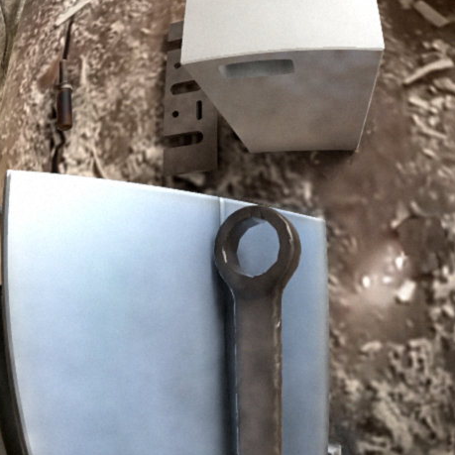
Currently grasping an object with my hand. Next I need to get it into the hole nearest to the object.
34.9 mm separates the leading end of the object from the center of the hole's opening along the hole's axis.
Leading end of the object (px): (257,207)
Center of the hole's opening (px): (256,69)
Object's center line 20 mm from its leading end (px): (256,313)
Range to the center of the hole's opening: 8.8 cm
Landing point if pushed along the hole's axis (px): (256,50)
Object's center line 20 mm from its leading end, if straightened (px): (257,312)
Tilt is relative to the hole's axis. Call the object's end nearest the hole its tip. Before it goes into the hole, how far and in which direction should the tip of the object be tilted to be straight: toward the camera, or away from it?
7° toward the camera
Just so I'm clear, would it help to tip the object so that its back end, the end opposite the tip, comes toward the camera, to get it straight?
No
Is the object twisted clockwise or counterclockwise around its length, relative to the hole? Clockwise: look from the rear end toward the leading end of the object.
Counterclockwise
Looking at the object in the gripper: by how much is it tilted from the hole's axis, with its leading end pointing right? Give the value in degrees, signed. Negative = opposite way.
+1
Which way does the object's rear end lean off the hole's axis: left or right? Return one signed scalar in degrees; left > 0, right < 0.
+1
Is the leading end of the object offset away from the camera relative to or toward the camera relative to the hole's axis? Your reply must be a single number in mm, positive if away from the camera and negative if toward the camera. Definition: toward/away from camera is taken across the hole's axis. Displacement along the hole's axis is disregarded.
-8.2
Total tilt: 7°
